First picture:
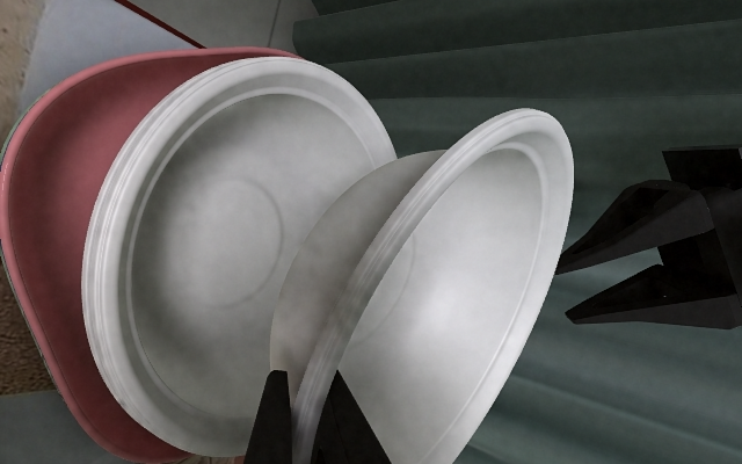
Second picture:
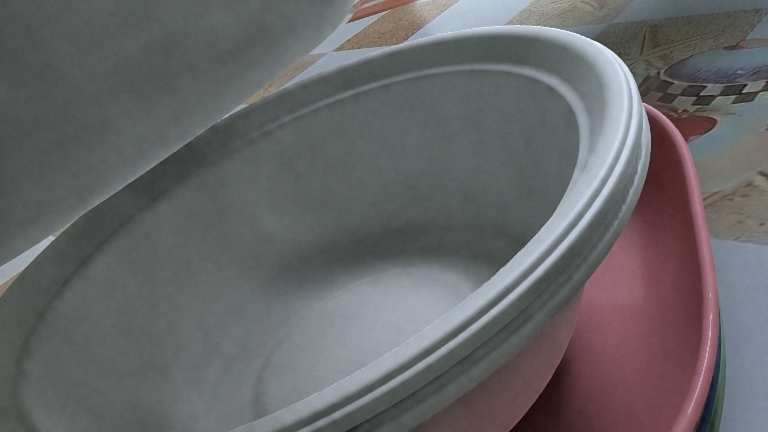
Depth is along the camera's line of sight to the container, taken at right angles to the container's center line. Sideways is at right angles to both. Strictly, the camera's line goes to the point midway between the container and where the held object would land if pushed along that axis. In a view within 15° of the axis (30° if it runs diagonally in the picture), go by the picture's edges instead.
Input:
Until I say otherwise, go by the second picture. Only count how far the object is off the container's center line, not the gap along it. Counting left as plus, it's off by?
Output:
12 mm
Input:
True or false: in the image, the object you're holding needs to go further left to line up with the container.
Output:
False
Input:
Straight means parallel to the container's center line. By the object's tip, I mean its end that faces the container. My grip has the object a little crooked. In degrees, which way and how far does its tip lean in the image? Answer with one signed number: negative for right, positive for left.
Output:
-6°
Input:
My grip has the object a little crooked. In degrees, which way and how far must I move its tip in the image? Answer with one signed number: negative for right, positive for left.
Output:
6°
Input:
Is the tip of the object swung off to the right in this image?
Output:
Yes.
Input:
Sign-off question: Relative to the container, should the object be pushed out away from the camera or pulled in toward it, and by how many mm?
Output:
Out away from the camera, 2 mm
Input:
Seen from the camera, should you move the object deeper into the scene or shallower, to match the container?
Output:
Deeper
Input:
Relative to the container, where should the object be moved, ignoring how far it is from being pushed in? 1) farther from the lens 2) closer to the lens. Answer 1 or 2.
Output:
1
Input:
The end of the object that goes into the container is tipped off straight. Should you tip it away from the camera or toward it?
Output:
away
